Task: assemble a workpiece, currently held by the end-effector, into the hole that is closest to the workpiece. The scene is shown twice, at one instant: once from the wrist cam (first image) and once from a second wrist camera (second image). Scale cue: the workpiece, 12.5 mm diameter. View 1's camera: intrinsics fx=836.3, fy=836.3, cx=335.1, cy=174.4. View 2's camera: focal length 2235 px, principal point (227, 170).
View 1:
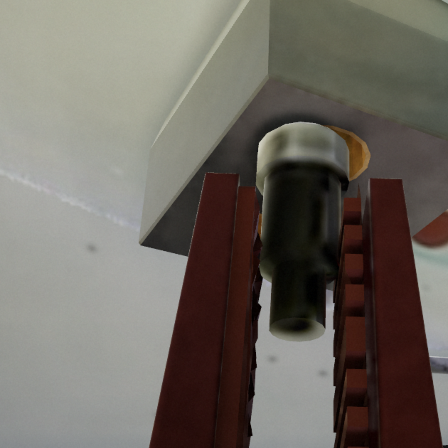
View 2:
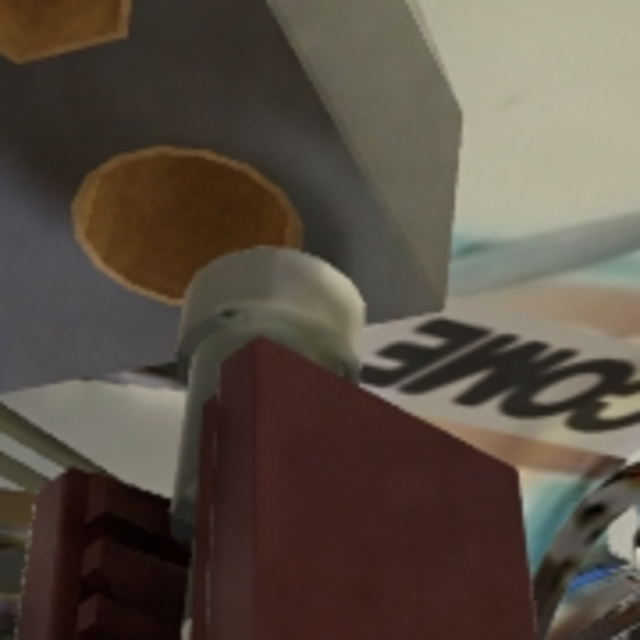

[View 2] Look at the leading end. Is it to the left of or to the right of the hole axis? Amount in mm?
Right, 6.9 mm
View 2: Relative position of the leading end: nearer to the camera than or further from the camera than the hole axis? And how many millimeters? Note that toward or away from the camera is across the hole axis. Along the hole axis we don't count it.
Further, 2.1 mm
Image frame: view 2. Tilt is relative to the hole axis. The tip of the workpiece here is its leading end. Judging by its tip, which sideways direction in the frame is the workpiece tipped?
Left
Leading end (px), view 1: (303, 146)
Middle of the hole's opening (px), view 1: (314, 158)
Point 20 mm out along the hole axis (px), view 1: (316, 279)
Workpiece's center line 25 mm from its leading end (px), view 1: (297, 308)
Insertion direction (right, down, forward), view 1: [-0.03, -0.83, 0.56]
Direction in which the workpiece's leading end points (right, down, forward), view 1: [0.01, -0.81, 0.58]
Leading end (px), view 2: (275, 298)
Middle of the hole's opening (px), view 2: (187, 230)
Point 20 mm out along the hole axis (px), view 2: (140, 458)
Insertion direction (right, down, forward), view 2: [0.14, -0.71, 0.69]
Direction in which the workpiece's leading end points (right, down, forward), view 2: [0.10, -0.71, 0.70]
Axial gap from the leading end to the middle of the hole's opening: 2.9 mm
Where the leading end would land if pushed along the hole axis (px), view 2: (280, 267)
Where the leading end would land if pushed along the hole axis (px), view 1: (303, 129)
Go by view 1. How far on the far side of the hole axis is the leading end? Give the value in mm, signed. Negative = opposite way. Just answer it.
-7.1
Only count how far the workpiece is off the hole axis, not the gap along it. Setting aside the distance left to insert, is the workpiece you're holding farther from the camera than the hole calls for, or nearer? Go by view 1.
Nearer
